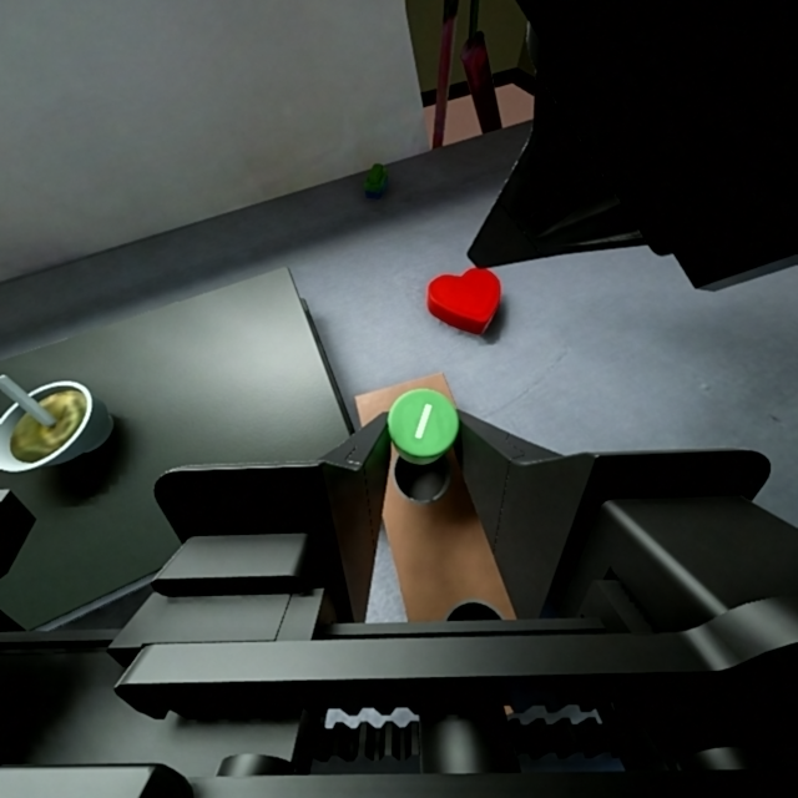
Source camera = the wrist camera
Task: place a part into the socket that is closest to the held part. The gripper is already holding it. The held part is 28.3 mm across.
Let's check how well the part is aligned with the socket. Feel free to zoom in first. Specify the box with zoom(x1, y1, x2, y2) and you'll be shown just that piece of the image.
zoom(350, 340, 550, 540)
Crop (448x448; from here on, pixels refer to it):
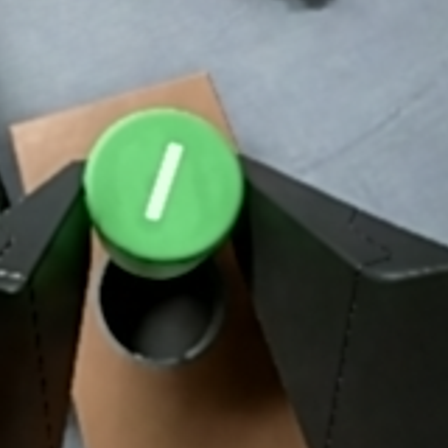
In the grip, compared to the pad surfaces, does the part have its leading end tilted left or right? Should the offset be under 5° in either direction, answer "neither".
neither
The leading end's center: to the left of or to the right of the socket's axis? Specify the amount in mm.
left, 1 mm
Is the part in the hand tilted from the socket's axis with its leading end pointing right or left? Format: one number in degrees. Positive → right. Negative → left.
0
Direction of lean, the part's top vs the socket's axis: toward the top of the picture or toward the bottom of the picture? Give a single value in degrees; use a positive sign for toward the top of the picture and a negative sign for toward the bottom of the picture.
-1
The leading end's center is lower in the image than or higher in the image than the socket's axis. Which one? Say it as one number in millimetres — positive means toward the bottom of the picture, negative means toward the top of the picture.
-17
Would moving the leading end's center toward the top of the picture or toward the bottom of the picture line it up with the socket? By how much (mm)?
down, 17 mm
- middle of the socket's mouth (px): x=161, y=294
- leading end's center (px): x=156, y=214
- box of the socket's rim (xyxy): [98, 231, 225, 363]
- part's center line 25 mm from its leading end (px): x=163, y=185
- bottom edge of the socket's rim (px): x=164, y=363
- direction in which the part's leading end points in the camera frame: [0.03, 0.36, 0.93]
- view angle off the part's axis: 12°
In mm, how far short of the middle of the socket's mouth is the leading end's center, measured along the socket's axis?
Unclear when looking along the axis: probably 0 to 11 mm. A side view would help.
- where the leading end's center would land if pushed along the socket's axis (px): x=154, y=223
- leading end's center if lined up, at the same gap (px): x=164, y=290
